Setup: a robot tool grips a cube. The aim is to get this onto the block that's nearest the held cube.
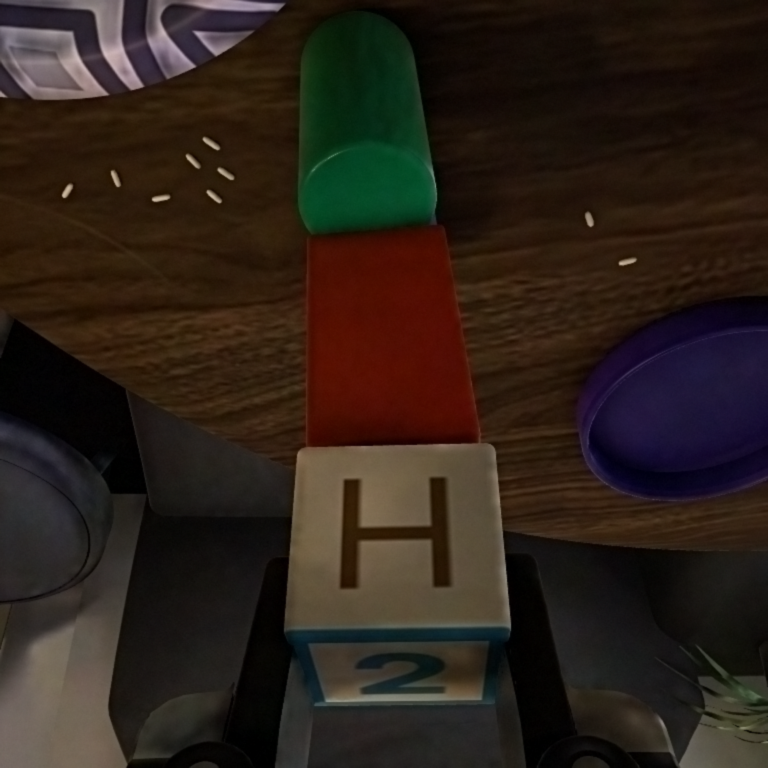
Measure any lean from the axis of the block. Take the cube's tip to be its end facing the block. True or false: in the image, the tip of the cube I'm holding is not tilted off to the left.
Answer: True

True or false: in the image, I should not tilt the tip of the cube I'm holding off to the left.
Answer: False

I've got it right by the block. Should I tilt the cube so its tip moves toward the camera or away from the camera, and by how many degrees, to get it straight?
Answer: Tip away from the camera, 5°

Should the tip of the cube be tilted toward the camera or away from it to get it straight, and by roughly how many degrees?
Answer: Away from the camera, 5°

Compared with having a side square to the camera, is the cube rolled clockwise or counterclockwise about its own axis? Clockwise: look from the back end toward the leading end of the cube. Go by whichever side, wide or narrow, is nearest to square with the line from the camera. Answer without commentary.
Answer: Counterclockwise

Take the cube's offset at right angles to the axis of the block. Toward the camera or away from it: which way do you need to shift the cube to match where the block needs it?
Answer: Away

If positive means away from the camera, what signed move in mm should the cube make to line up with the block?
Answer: +9 mm

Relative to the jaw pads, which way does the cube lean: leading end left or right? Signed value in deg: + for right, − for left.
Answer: 0

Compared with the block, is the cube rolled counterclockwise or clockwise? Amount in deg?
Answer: 0 degrees
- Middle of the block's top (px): (397, 493)
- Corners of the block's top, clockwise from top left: (304, 447), (482, 433), (478, 533), (323, 545)
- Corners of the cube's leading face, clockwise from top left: (296, 444), (495, 439), (485, 534), (317, 537)
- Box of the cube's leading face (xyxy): [296, 439, 495, 537]
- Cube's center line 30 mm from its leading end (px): (400, 670)
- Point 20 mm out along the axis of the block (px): (405, 592)
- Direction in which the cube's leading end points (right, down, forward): [0.00, -0.79, 0.61]
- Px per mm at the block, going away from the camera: 3.3
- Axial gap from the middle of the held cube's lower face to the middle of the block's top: 6 mm
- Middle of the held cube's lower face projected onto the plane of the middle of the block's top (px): (396, 463)
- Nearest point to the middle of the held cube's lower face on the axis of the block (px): (399, 522)
